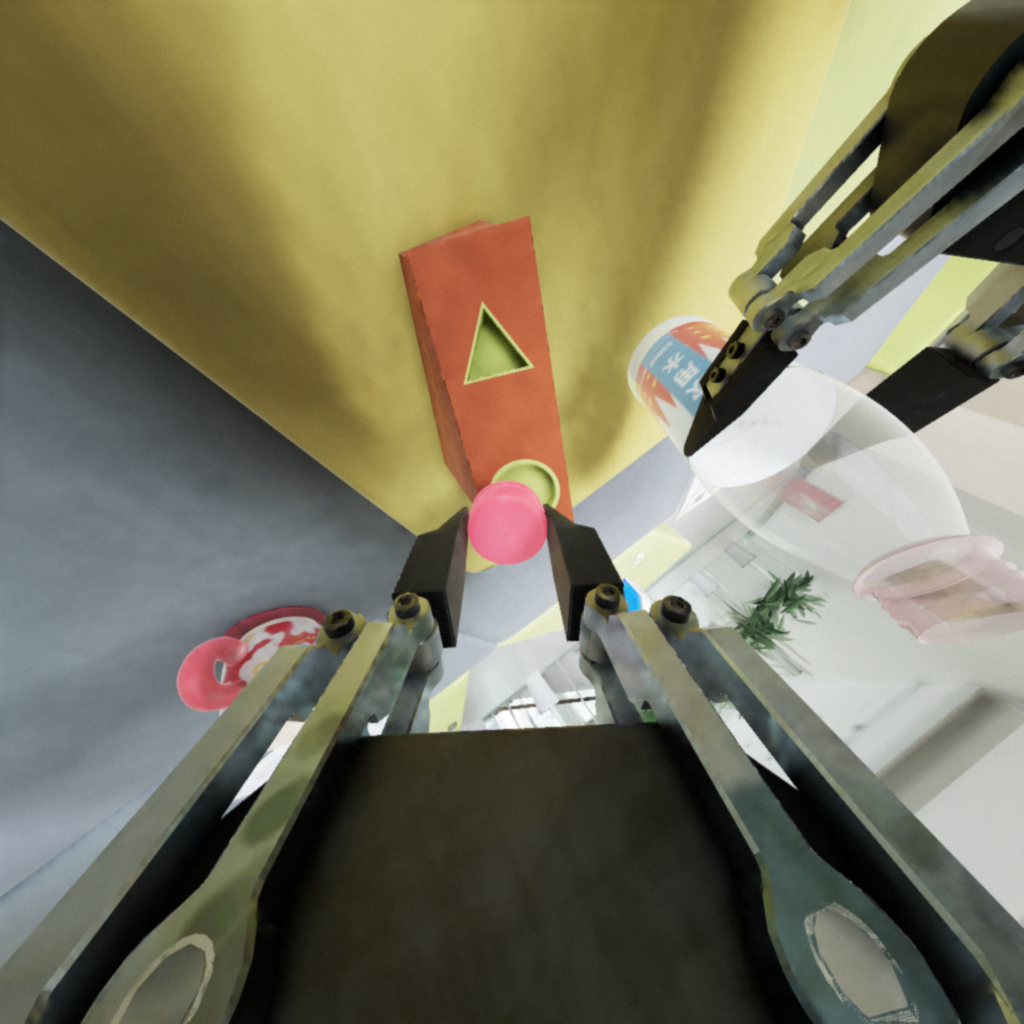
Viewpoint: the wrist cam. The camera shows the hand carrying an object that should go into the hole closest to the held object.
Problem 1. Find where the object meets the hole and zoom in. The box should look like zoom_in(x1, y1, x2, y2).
zoom_in(420, 390, 600, 570)
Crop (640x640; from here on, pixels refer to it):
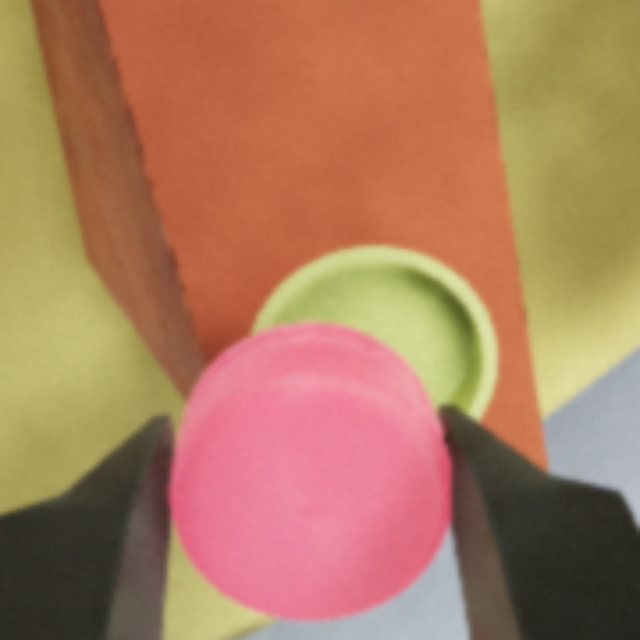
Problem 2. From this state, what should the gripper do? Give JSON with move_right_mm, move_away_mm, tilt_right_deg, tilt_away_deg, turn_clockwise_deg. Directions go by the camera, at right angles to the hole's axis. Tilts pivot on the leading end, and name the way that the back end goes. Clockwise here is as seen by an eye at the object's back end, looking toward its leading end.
{"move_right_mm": 9.7, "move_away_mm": 7.0, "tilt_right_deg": -1, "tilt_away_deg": 0, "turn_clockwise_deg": 0}
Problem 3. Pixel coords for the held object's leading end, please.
[309, 440]
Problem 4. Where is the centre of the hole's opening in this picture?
[372, 368]
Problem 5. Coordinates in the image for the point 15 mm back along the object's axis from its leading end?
[312, 499]
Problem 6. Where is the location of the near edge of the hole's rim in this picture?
[364, 261]
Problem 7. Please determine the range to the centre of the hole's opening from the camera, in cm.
16.8 cm
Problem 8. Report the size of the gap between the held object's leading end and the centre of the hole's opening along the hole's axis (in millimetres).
37 mm
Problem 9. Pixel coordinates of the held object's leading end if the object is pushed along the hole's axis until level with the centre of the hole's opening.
[307, 332]
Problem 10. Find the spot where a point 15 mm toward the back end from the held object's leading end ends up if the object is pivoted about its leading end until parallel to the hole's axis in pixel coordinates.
[310, 500]
